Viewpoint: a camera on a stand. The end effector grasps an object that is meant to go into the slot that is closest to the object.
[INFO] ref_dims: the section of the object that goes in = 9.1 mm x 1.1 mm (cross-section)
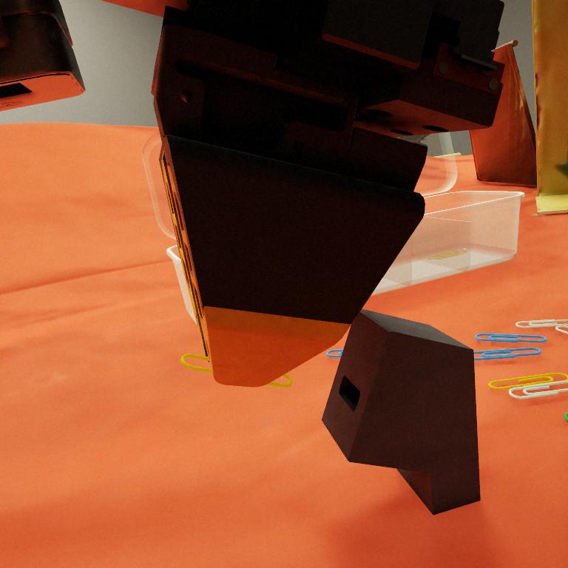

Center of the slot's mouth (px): (349,392)
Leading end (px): (292,380)
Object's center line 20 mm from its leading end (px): (230,369)
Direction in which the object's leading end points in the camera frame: [0.91, 0.22, 0.34]

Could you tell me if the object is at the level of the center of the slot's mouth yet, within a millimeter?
No
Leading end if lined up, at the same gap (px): (301,384)
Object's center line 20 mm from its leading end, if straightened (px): (229,369)
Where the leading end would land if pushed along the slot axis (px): (338,389)

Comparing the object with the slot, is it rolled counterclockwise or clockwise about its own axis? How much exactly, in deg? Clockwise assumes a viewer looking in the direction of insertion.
Clockwise, 10.3°

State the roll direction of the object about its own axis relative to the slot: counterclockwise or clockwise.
Clockwise

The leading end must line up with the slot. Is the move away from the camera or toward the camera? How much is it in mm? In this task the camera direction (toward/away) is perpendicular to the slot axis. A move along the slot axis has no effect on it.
Toward, 8 mm

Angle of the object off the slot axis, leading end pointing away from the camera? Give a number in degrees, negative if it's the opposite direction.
3.4

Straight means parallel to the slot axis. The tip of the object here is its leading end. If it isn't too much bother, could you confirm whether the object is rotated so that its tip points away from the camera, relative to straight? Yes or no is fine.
Yes
